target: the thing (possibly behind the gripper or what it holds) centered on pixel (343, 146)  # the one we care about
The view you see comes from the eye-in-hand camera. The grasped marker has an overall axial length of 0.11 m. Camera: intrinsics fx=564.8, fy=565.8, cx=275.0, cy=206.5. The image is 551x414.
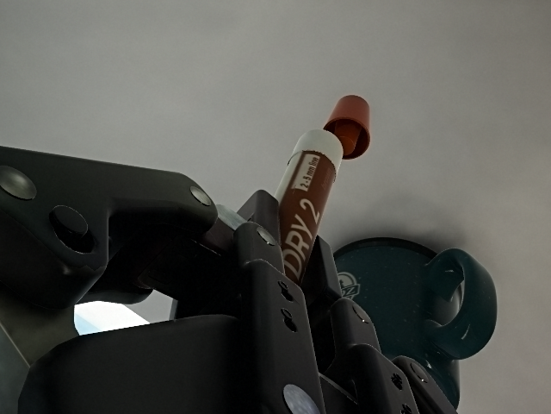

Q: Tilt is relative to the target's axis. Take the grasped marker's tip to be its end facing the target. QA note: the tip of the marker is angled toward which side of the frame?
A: Right
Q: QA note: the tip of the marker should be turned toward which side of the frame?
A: Left
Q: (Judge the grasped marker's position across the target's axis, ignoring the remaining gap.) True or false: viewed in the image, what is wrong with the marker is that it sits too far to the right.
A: False
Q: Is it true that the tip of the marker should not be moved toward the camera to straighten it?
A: No
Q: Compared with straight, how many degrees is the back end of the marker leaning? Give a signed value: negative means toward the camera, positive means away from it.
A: -2°
